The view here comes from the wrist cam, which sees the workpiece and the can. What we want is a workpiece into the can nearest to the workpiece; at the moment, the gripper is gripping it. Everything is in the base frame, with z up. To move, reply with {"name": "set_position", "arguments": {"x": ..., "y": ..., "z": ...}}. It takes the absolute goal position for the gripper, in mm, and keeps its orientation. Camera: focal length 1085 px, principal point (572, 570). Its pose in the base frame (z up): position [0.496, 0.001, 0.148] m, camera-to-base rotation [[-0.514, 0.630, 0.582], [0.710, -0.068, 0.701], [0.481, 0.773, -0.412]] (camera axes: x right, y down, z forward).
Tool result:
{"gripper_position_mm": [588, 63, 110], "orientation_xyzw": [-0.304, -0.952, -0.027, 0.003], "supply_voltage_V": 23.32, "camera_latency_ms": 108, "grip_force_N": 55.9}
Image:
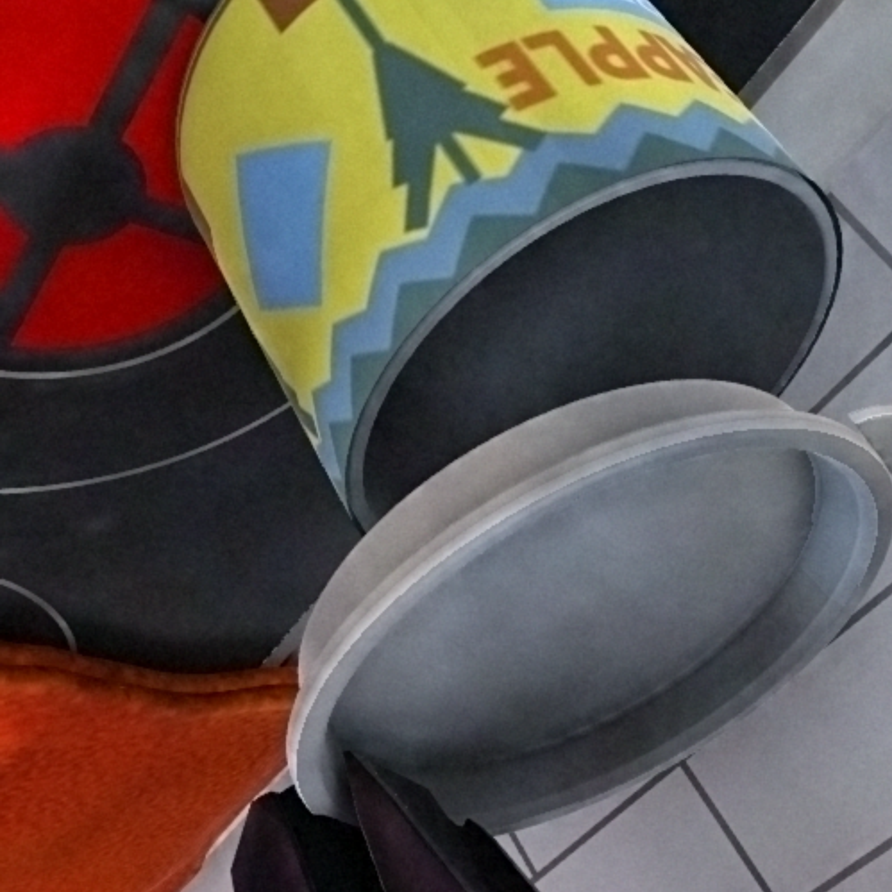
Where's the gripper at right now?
[588, 63, 110]
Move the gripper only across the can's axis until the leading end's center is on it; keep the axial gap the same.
{"name": "set_position", "arguments": {"x": 578, "y": 74, "z": 110}}
